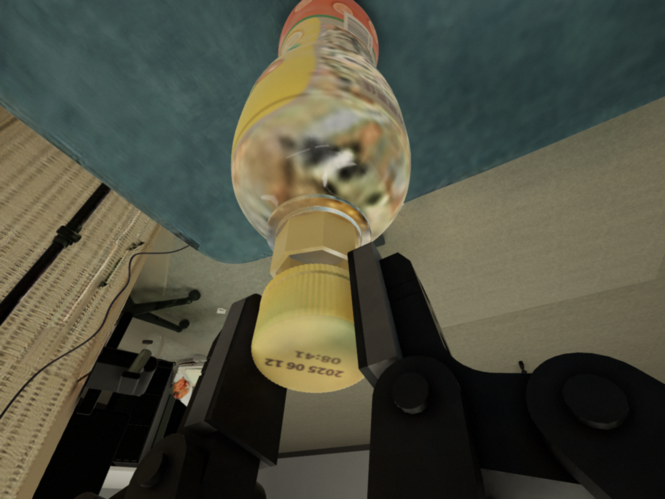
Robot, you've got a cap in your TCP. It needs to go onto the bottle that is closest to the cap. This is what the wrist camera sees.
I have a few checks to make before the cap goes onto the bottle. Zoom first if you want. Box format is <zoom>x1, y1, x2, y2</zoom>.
<zoom>200, 170, 430, 400</zoom>
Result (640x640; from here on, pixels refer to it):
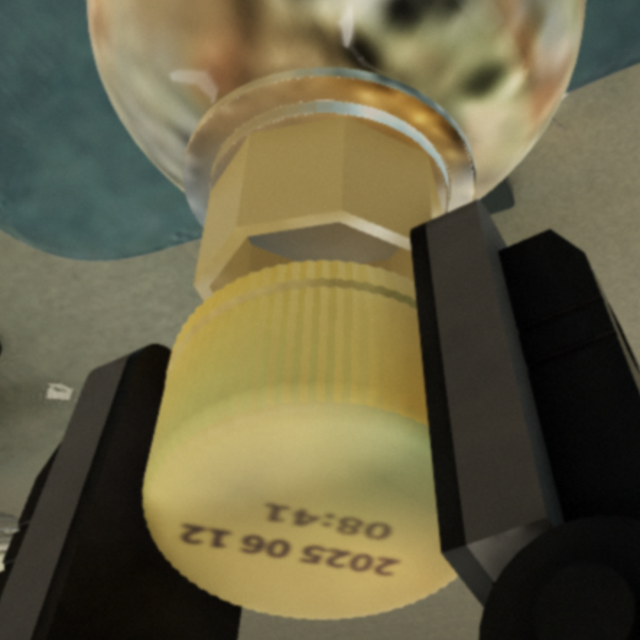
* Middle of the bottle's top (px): (324, 297)
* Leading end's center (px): (326, 382)
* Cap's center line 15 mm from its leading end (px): (321, 508)
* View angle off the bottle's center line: 52.8 deg
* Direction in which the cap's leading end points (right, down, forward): [-0.01, -0.56, 0.83]
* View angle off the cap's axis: 44.9 deg
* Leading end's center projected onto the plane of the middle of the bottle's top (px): (328, 334)

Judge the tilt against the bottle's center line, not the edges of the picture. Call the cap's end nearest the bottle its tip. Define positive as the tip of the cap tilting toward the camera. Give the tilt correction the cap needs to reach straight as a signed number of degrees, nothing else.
13.4

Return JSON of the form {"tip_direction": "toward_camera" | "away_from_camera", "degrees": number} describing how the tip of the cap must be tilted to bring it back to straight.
{"tip_direction": "toward_camera", "degrees": 13.4}

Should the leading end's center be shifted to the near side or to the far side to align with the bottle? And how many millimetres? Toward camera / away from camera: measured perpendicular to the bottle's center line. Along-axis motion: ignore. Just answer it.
Near side, 6.2 mm
